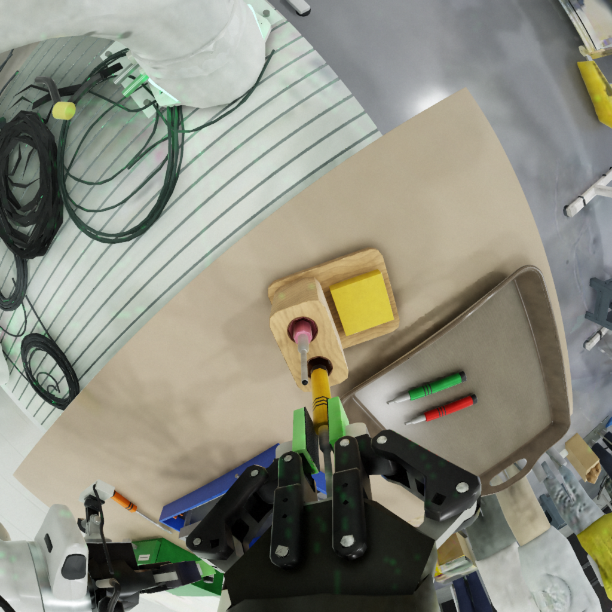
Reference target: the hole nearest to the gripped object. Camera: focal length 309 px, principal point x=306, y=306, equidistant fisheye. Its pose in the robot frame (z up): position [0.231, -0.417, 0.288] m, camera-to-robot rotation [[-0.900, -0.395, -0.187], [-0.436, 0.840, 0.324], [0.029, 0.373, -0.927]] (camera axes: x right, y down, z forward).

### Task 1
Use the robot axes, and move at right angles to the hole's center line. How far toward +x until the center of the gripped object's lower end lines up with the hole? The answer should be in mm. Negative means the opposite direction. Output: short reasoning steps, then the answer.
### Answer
Move to the right ≈ -0.3 mm, along [-0.84, -0.54, 0.00]
Move away from the viewer ≈ -0.4 mm, along [-0.54, 0.84, 0.00]
x: -0.3 × -0.84 + -0.4 × -0.54 = 0.5 mm
Answer: +0.5

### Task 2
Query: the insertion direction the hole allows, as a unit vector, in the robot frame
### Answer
[0.00, 0.00, -1.00]

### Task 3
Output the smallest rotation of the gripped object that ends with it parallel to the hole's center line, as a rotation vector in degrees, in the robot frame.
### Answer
[-3, -3, 0]

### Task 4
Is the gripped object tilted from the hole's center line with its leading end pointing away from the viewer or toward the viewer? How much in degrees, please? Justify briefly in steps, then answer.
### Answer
Leading end at x=319, y=370
50 mm back along its center line: x=322, y=406
If it were straight, that would be at x=323, y=410
The difference has a component of 3.9 px toward the viewer
At about 1.07 px/mm, that's 3.9 / 1.07 = 3.6 mm
Its tail end leans asin(3.6 / 50) = 4° that way, so its leading end points away from the viewer
Answer: 4° away

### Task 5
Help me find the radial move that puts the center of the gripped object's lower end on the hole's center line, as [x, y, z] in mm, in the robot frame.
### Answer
[0.5, -0.2, 0.0]

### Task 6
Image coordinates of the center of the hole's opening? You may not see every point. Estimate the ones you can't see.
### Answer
x=318, y=368

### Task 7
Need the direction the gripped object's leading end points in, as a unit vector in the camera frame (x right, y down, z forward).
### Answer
[-0.01, -0.31, 0.95]

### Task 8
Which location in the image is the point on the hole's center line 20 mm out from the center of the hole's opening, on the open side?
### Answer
x=320, y=382

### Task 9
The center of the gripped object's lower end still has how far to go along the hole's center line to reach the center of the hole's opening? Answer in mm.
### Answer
2.7 mm

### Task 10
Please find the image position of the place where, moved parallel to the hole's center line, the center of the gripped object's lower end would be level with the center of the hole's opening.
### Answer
x=318, y=368

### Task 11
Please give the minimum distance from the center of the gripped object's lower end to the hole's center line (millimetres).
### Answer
0.6
